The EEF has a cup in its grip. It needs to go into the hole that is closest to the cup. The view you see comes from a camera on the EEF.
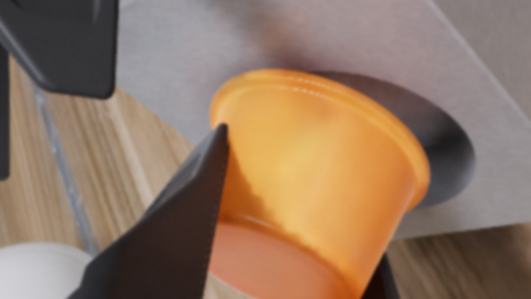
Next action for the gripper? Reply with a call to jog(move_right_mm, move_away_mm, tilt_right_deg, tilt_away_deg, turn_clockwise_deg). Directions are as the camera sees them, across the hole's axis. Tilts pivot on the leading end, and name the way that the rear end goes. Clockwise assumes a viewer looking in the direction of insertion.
jog(10.0, 1.6, 6, 0, 0)
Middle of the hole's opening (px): (356, 148)
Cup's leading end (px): (318, 148)
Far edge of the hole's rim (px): (339, 201)
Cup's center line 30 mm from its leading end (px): (278, 241)
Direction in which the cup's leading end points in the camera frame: [0.34, -0.82, 0.46]
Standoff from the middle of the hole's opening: 4 mm
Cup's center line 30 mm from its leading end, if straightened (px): (289, 245)
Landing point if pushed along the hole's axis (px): (322, 135)
